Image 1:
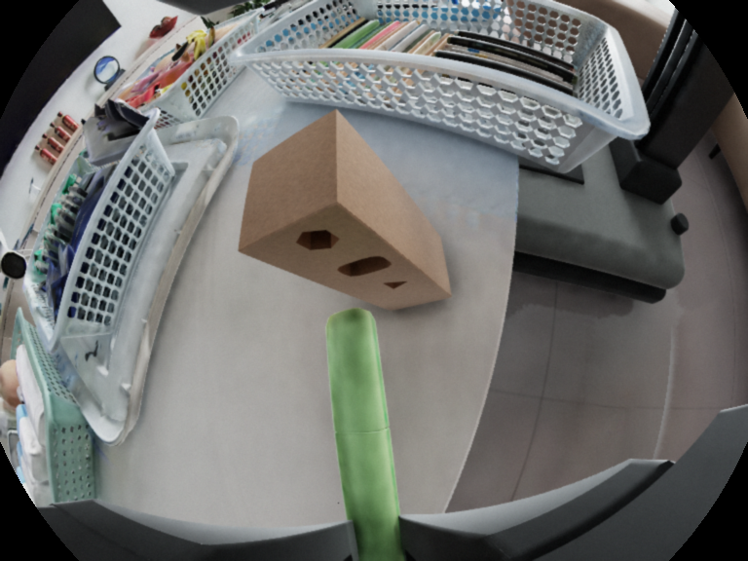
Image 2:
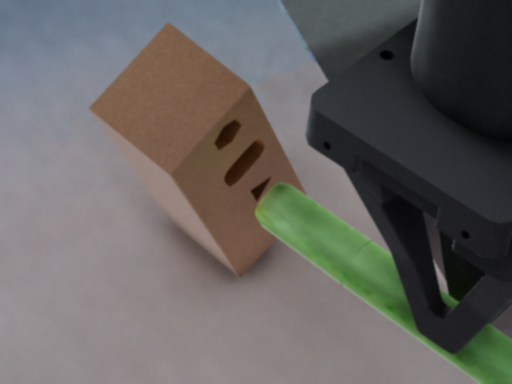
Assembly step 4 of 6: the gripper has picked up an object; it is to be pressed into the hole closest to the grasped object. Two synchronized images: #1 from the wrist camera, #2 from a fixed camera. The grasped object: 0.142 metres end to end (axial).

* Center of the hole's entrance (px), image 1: [364, 267]
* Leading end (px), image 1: [349, 312]
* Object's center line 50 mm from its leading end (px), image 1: [366, 467]
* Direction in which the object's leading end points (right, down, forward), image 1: [-0.11, -0.92, 0.38]
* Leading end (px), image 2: [267, 198]
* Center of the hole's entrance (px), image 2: [244, 162]
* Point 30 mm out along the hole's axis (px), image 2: [312, 217]
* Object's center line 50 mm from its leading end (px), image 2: [389, 285]
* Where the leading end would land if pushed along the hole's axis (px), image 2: [231, 170]
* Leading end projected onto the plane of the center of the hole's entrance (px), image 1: [346, 267]

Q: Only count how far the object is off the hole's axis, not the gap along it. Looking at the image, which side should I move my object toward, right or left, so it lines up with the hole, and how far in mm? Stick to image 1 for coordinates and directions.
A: Right, 6 mm

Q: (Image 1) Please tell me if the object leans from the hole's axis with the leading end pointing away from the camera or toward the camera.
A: Away

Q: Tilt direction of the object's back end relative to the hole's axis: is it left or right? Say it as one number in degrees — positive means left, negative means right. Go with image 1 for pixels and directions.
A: -2

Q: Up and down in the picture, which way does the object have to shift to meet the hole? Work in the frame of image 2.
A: Up

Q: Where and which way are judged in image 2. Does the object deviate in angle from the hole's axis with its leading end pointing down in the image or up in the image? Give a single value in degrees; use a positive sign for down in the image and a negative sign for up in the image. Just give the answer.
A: +3

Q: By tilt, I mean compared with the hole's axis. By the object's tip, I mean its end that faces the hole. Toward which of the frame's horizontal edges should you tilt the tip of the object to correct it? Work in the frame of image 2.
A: Toward the top edge
